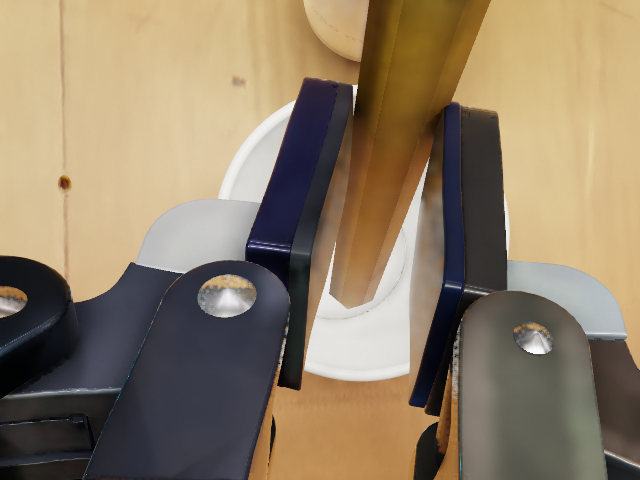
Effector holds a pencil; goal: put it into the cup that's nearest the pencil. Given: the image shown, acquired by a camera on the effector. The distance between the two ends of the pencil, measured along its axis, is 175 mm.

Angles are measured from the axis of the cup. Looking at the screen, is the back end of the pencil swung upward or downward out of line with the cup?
upward
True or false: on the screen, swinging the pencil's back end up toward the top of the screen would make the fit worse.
True
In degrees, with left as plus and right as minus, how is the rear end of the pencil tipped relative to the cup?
+2°
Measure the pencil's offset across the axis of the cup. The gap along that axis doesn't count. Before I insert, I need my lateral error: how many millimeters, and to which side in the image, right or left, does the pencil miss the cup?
4.9 mm, left
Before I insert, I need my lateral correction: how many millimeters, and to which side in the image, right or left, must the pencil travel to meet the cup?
4.9 mm, right
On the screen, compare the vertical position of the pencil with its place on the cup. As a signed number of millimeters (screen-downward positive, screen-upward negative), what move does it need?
-22.7 mm
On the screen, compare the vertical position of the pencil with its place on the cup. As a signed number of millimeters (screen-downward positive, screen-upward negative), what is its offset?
+22.7 mm
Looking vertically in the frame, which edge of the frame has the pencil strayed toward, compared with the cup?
The bottom edge
